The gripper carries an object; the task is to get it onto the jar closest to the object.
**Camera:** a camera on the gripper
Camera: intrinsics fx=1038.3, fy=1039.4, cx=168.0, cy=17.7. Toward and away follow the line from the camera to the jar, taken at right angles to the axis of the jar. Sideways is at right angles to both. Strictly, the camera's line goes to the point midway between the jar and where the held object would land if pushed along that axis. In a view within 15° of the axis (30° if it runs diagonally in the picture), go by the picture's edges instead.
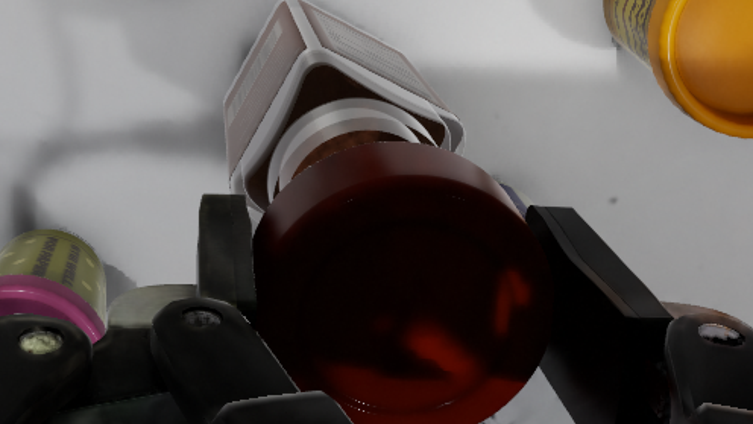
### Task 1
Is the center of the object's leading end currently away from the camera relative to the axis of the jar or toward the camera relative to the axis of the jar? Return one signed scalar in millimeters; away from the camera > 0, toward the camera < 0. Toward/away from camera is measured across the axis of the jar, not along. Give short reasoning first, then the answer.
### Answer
Leading end at [387, 271], jar at [365, 208]
Gap along the axis ≈ 48.4 mm
Pushed straight on, it lands at [345, 170]
Its miss has a component of 42.8 px toward the camera
Scale that way ≈ 4.68 px/mm
Offset = 42.8 / 4.68 = 9.1 mm
Answer: -9.1
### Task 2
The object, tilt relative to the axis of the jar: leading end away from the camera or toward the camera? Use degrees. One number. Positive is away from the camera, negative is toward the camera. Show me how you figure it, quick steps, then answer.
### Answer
If it were straight, the object would be seen about 26° from end-on
It's seen about 31° from end-on
Its back end leans 31 - 26 = 5° away from the camera, so its leading end points toward the camera
Answer: -5
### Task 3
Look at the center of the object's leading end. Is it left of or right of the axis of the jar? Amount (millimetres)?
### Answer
0.8 mm left
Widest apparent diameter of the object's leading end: 284 px
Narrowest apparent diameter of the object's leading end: 251 px
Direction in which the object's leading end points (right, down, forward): [0.01, -0.26, 0.96]
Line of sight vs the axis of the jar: 23 deg
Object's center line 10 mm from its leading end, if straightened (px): [398, 300]
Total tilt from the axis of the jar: 5 deg
